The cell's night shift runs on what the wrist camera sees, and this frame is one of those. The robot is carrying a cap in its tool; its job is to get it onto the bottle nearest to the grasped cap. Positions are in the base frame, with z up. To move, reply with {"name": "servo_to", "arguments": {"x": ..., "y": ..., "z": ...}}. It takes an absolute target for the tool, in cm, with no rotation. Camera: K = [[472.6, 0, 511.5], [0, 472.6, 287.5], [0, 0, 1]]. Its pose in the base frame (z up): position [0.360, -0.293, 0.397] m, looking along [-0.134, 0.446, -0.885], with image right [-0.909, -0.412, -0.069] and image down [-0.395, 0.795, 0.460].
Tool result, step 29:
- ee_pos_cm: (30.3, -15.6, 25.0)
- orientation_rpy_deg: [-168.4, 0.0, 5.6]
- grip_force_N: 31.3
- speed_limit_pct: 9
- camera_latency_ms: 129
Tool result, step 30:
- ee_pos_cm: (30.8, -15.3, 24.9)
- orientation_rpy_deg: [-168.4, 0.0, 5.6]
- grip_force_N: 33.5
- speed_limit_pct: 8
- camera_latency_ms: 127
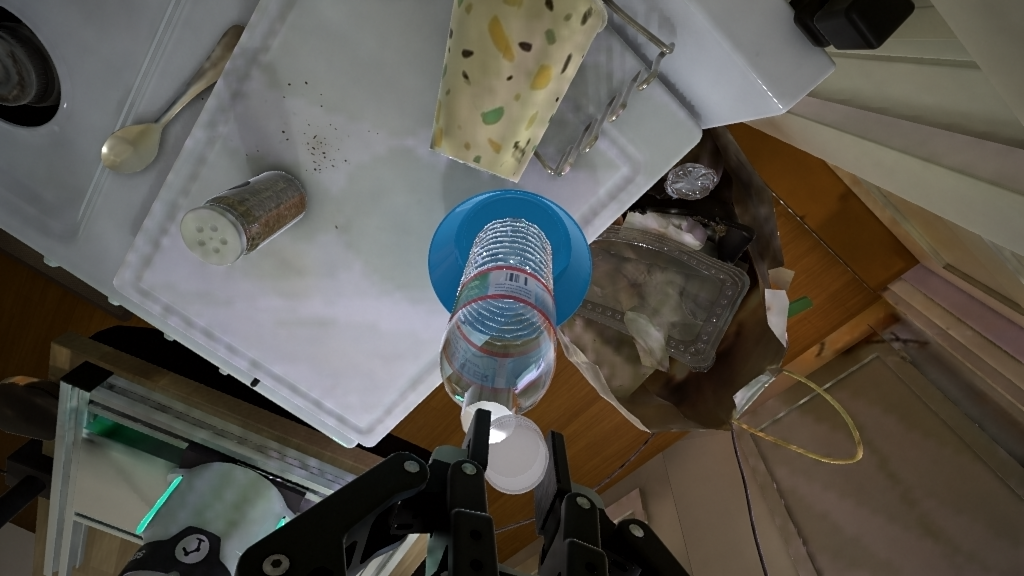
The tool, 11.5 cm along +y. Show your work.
Now at (30.8, -15.3, 24.9)
Move by (0.0, 11.5, 0.0)
x: 30.8 + 0.0 = 30.8
y: -15.3 + 11.5 = -3.8
z: 24.9 + 0.0 = 24.9
Final answer: {"name": "servo_to", "arguments": {"x": 30.8, "y": -3.8, "z": 24.9}}
